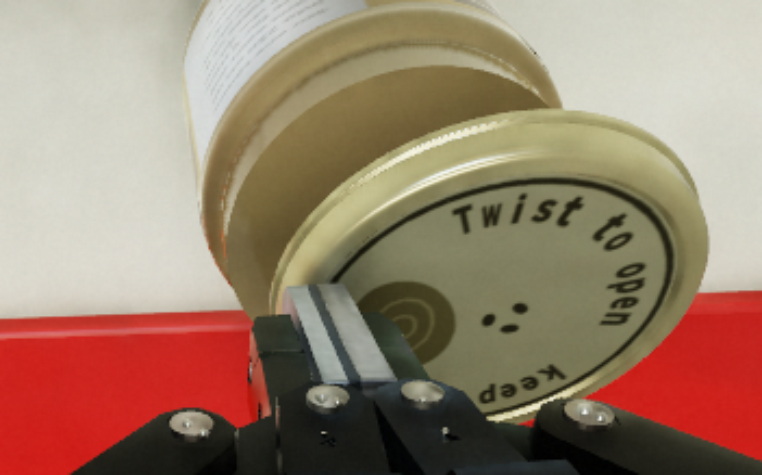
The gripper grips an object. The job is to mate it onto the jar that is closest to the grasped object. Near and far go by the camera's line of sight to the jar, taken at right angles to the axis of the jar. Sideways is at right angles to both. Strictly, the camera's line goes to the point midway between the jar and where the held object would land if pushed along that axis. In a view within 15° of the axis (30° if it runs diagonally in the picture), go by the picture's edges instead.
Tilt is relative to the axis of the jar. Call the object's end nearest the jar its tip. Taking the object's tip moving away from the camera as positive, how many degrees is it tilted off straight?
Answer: -8°

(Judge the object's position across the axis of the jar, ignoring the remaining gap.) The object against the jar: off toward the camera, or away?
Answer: away

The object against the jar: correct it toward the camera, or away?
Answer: toward the camera

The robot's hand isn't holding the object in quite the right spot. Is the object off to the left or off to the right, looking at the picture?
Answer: It's off to the right.

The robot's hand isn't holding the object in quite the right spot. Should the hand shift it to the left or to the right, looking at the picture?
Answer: It should shift it to the left.

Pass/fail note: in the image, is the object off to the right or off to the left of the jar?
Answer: Off to the right

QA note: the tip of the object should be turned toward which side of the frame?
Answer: Left
